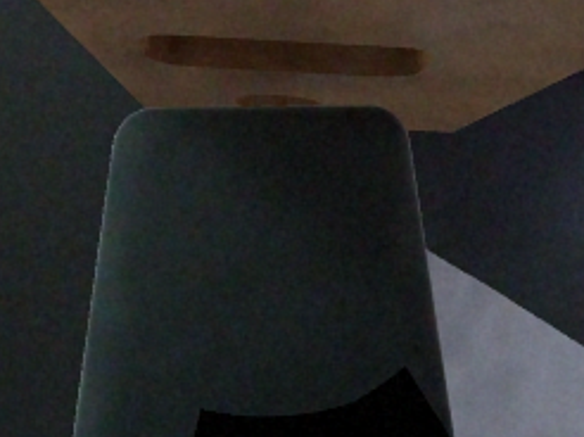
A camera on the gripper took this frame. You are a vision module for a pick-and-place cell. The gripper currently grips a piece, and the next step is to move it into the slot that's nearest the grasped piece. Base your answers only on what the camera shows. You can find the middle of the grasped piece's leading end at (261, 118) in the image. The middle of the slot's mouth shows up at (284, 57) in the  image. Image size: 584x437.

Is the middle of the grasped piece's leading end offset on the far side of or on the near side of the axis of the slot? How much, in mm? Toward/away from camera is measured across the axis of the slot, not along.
Unclear from this view: probably between 1.0 mm to the far side and 11.0 mm to the far side. A closer look or another angle would help.
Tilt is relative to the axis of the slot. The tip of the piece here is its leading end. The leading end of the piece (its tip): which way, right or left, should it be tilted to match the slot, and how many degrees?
Right, 4°
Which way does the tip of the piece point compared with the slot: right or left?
Left
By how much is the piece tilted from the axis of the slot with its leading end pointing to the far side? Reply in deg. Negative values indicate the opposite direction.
16
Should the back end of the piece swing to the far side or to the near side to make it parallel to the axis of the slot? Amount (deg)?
Far side, 16°
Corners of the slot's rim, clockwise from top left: (129, 32), (444, 49), (414, 78), (151, 64)
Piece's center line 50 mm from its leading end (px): (263, 356)
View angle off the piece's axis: 65°
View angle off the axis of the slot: 76°
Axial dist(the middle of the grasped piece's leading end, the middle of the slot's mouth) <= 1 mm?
No
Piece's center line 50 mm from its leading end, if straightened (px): (248, 353)
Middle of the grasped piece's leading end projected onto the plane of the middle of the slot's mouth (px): (264, 63)
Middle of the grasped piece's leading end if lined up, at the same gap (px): (281, 115)
